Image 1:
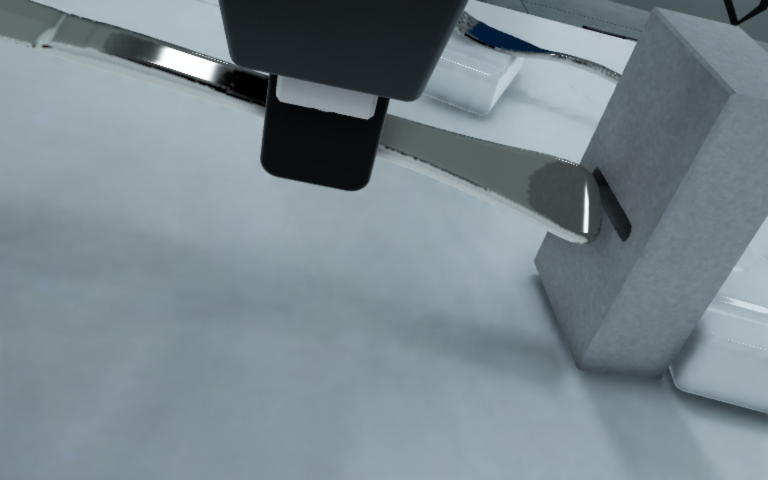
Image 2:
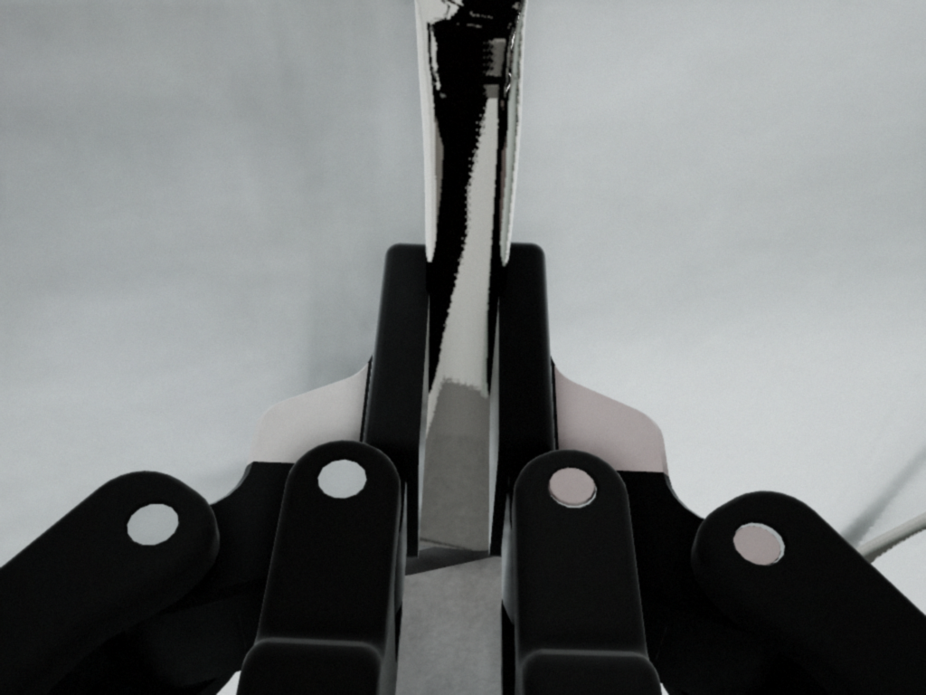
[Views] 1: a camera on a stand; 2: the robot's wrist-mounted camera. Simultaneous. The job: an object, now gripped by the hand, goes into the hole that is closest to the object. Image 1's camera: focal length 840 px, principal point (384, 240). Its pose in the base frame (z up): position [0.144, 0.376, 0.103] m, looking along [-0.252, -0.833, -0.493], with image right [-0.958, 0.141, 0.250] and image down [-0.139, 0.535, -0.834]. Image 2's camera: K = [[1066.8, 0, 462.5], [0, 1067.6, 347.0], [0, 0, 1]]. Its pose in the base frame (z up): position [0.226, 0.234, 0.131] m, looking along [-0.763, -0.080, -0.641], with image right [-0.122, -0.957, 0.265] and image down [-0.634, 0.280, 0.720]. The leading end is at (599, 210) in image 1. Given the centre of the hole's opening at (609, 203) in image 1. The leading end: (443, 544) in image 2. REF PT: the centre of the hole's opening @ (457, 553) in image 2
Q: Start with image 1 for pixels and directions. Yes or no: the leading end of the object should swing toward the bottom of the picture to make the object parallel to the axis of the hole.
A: no
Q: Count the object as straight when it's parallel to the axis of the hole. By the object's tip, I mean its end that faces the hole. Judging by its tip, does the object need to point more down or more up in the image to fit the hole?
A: up
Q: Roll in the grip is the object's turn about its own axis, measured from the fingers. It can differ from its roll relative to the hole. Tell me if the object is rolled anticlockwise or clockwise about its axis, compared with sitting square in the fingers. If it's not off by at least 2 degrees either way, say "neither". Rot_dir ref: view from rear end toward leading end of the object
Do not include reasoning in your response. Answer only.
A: clockwise
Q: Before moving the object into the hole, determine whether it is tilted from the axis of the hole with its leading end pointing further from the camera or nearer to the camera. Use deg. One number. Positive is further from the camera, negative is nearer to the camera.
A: -4
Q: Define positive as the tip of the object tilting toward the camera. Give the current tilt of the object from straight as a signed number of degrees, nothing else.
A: 4
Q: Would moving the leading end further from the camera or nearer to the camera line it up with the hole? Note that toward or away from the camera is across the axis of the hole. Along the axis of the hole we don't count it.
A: further
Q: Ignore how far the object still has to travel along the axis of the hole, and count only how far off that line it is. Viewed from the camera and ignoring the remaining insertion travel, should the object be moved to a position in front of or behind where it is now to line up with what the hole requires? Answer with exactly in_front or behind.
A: behind
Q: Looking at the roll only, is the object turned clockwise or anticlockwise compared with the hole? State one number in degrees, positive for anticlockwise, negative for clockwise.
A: -17
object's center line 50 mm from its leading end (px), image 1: (375, 138)
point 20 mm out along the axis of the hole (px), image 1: (523, 188)
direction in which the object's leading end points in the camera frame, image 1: [0.94, 0.28, 0.18]
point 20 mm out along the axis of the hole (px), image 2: (442, 494)
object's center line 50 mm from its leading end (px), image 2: (448, 385)
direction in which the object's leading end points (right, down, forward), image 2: [-0.03, 0.60, 0.80]
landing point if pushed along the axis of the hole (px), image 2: (445, 551)
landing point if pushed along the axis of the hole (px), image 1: (611, 212)
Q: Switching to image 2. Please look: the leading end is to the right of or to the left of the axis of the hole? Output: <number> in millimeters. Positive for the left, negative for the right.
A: +2
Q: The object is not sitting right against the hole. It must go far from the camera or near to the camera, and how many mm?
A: Near to the camera, by 1 mm.
